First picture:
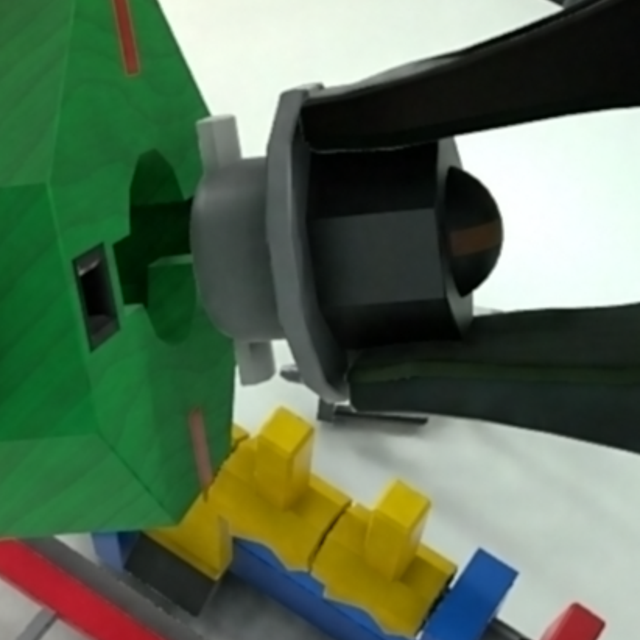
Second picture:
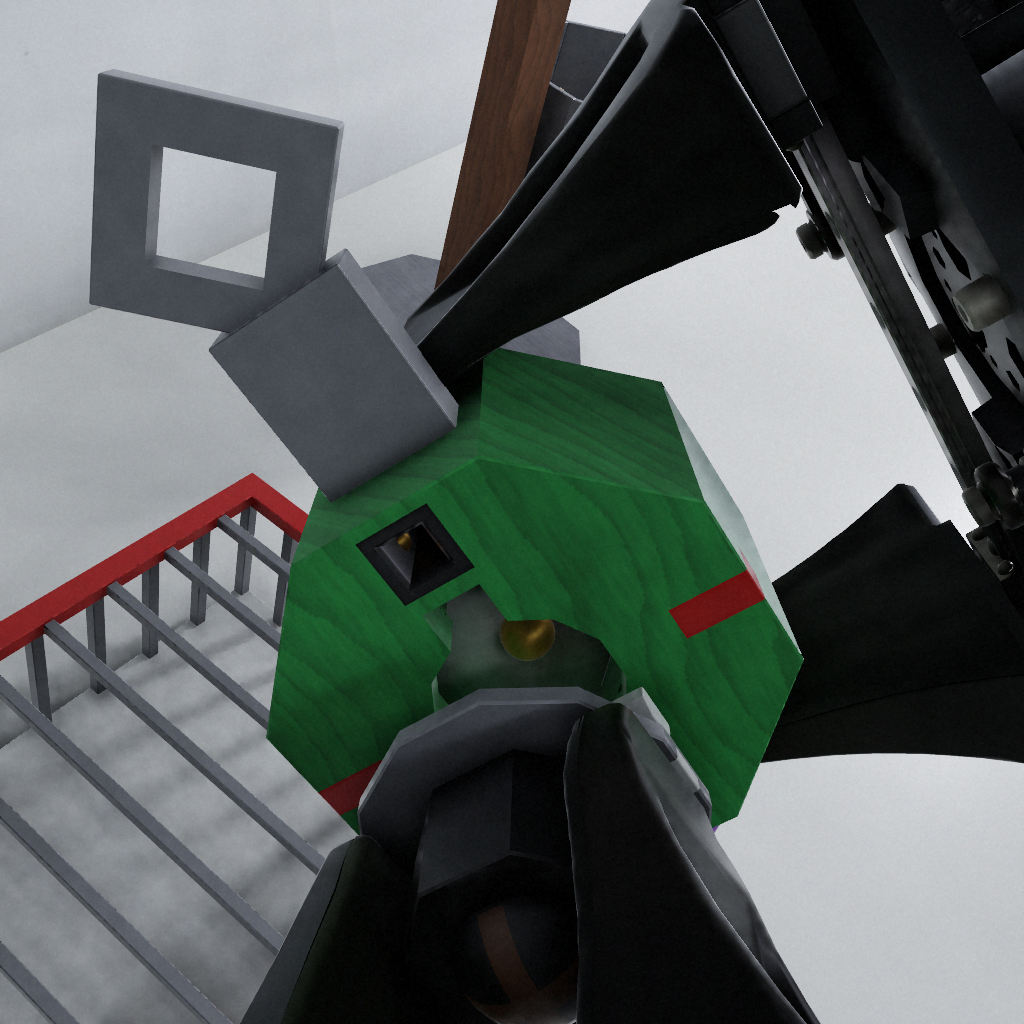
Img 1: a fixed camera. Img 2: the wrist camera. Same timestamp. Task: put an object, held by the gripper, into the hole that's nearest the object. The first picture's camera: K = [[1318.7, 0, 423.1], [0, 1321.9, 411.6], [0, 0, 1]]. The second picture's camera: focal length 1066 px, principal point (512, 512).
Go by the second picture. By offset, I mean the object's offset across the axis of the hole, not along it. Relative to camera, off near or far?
Far
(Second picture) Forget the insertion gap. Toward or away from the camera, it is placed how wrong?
Too far away from the camera
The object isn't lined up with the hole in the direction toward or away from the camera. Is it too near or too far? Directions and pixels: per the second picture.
Too far
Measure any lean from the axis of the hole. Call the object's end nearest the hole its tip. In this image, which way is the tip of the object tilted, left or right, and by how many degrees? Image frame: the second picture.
Right, 2 degrees
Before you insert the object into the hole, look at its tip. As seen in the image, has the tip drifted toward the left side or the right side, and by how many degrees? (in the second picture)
The right side, 2 degrees
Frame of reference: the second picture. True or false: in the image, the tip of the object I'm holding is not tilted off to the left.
True
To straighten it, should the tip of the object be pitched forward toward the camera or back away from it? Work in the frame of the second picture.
The tip should be pitched forward toward the camera.
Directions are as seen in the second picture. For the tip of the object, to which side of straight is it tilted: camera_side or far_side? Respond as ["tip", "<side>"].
["tip", "far_side"]
